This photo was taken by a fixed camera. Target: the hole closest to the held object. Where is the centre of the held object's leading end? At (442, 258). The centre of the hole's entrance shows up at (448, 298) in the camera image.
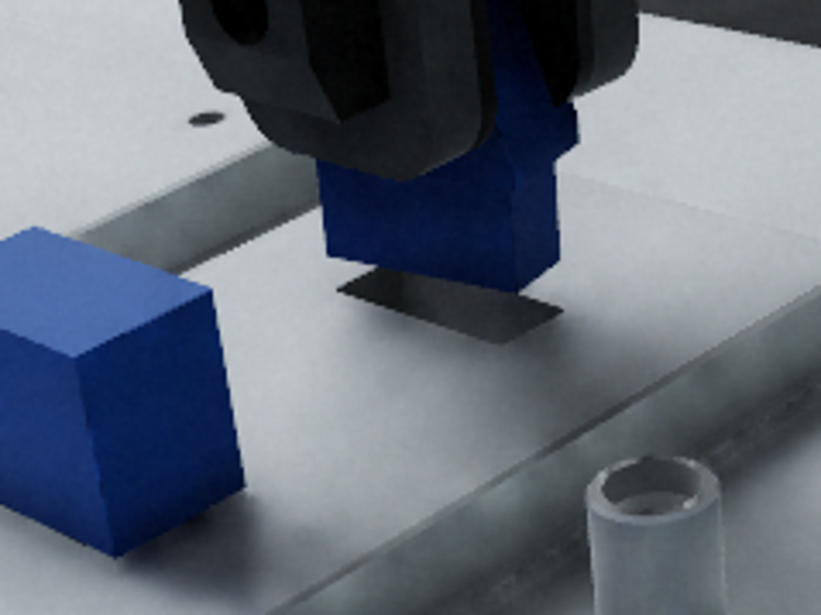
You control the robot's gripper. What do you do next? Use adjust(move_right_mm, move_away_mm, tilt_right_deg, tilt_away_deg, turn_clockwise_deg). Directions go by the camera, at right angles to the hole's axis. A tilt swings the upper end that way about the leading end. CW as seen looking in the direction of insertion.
adjust(0.1, 0.2, -1, 1, 10)
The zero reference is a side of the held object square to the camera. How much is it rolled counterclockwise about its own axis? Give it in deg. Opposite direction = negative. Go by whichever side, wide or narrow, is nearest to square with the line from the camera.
-36
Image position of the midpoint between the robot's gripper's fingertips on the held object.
(431, 18)
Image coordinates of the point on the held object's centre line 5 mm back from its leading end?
(436, 200)
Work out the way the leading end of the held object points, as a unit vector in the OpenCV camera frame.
[0.12, 0.83, 0.54]
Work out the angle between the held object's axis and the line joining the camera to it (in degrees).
65
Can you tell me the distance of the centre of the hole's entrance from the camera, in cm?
20.9 cm
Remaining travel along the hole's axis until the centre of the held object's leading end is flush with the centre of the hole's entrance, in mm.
4 mm
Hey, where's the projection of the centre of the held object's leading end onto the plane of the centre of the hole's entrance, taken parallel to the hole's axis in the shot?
(446, 299)
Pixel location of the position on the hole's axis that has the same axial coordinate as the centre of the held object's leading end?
(443, 256)
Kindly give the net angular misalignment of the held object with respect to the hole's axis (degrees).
2
